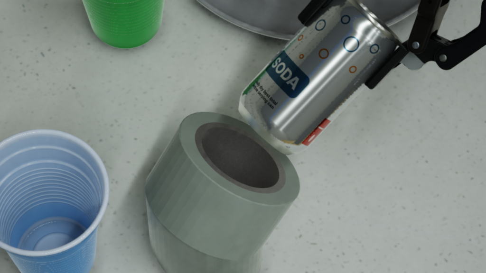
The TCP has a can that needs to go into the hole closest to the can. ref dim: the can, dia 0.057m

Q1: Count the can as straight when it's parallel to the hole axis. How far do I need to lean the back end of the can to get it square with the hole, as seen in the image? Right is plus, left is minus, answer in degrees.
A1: -9°
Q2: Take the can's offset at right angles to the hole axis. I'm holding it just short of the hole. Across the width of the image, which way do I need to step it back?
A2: To the left.
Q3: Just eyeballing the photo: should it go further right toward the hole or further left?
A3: It should go further left.
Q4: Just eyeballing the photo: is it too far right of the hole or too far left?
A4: It's too far right.
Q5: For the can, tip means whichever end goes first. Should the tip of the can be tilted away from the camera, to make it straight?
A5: Yes
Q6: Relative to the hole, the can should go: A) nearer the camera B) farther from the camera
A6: B
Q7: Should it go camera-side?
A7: No.
